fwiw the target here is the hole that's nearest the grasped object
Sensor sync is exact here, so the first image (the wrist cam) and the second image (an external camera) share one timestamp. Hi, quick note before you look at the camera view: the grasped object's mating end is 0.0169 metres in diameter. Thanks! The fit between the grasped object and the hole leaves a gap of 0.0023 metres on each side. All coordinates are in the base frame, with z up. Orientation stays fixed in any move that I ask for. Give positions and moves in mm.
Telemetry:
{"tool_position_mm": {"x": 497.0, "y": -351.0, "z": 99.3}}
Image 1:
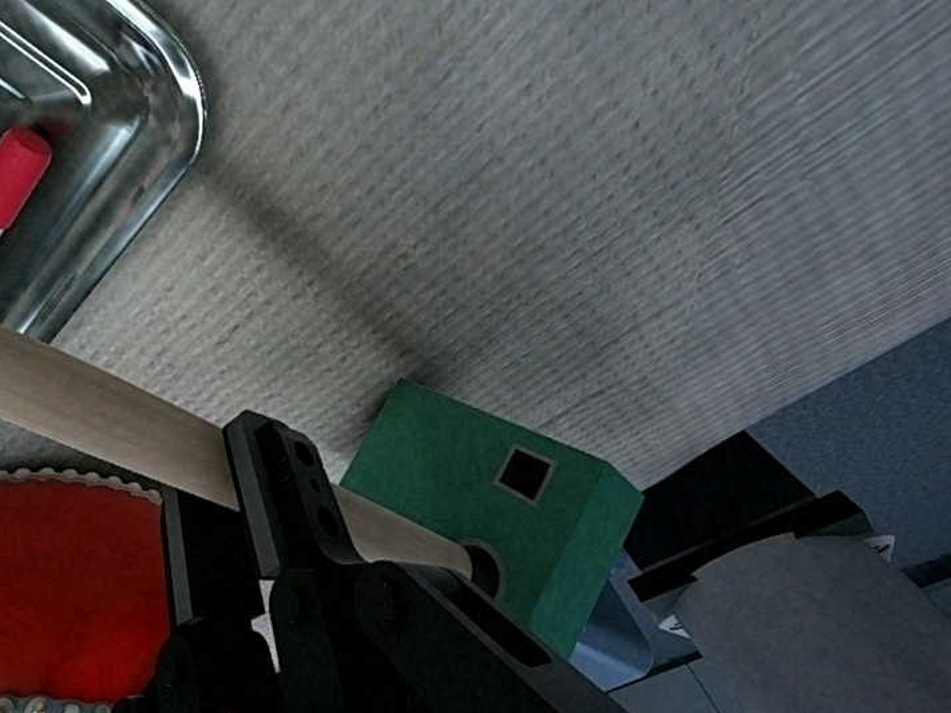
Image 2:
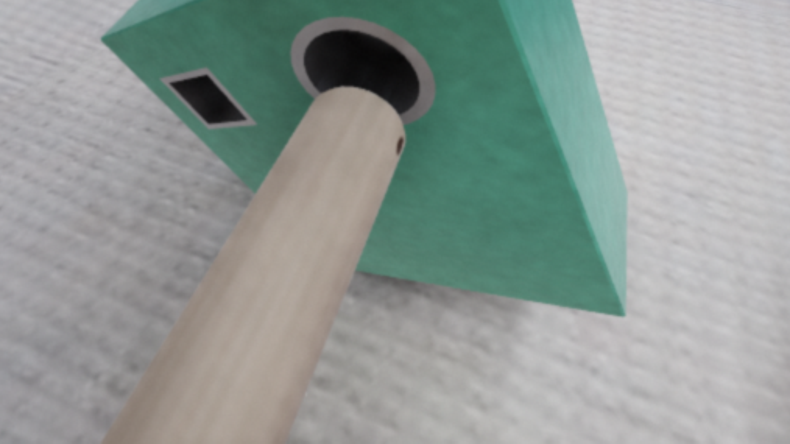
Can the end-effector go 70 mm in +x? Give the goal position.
{"x": 567.0, "y": -351.0, "z": 99.3}
